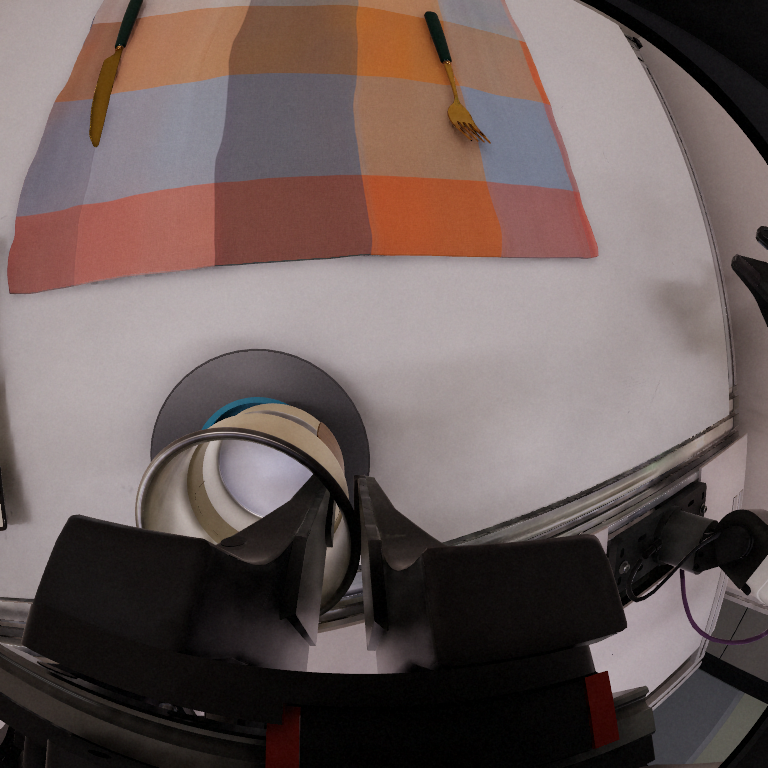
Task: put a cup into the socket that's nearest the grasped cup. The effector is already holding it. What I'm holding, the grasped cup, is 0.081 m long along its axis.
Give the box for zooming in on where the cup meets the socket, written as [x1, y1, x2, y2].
[110, 270, 430, 590]
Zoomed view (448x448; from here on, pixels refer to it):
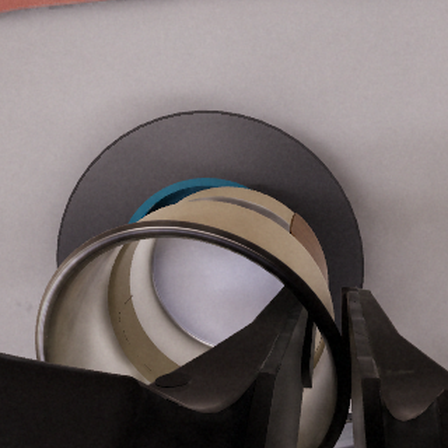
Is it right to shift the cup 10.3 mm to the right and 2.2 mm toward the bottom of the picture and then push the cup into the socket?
Not yet. That move goes the wrong way. Tilt the cup's tail end 10 degrees to the right and 7 degrees toward the top of the picture, pivoting on its leading end. Shift the cup 10.3 mm to the left and 2.2 mm toward the bottom of the picture. Then slide it straight in.
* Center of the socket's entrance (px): (208, 272)
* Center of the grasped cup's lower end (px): (234, 274)
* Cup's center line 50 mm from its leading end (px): (207, 330)
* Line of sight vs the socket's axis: 13 degrees
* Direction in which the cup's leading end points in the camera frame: [-0.11, -0.12, 0.99]
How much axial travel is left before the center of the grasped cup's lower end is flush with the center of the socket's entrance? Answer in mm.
Unclear from nearly end-on: about 0 to 17 mm. A side view would help.
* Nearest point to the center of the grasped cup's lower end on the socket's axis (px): (207, 280)
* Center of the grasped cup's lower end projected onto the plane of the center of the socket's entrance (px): (234, 266)
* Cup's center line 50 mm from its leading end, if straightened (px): (236, 312)
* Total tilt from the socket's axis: 12 degrees
